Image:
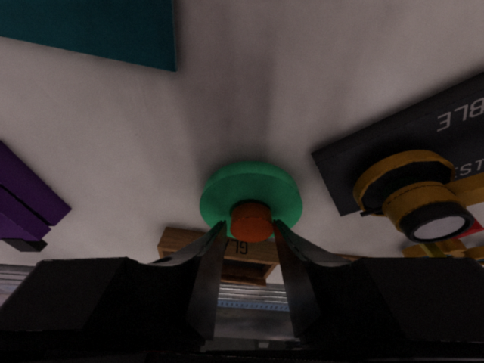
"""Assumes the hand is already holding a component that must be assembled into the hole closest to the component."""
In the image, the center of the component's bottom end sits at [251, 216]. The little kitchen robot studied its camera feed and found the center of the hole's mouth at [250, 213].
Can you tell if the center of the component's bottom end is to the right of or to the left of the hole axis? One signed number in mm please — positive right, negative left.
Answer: +1.0
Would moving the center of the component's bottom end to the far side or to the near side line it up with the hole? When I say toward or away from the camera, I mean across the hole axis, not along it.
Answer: Near side
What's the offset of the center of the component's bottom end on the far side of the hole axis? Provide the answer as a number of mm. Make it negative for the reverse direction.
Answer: +3.2
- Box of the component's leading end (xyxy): [231, 202, 271, 228]
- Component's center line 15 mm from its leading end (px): [251, 230]
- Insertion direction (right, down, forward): [0.04, -0.65, 0.76]
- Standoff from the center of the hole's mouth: 0.7 mm
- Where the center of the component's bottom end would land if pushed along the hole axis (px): [251, 215]
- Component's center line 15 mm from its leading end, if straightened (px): [251, 231]
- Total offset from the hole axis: 3.3 mm
